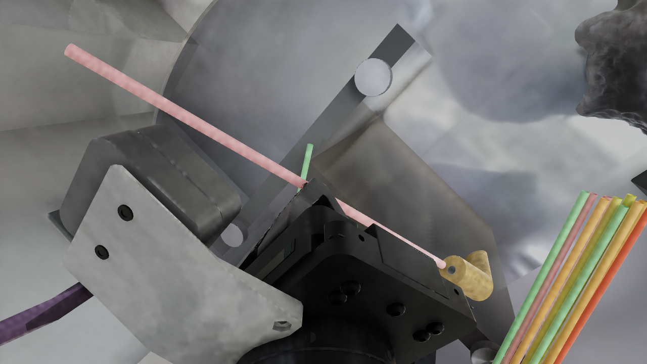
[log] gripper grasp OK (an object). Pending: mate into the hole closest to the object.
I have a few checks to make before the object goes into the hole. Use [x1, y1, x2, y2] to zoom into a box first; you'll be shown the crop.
[390, 220, 490, 320]
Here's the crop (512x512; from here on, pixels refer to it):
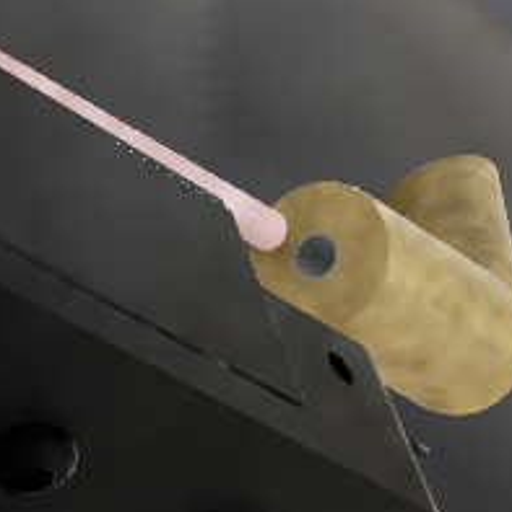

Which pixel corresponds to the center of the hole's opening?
(316, 256)

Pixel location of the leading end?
(269, 231)

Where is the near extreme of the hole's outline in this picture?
(333, 266)

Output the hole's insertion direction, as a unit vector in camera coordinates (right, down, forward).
[0.75, 0.47, 0.46]

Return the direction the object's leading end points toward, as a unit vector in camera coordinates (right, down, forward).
[0.78, 0.47, 0.41]

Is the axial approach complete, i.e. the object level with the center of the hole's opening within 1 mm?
No

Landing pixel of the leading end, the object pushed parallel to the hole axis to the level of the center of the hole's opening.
(318, 259)

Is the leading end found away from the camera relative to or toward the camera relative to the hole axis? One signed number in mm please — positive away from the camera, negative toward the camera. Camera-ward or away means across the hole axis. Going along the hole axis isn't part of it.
-0.6
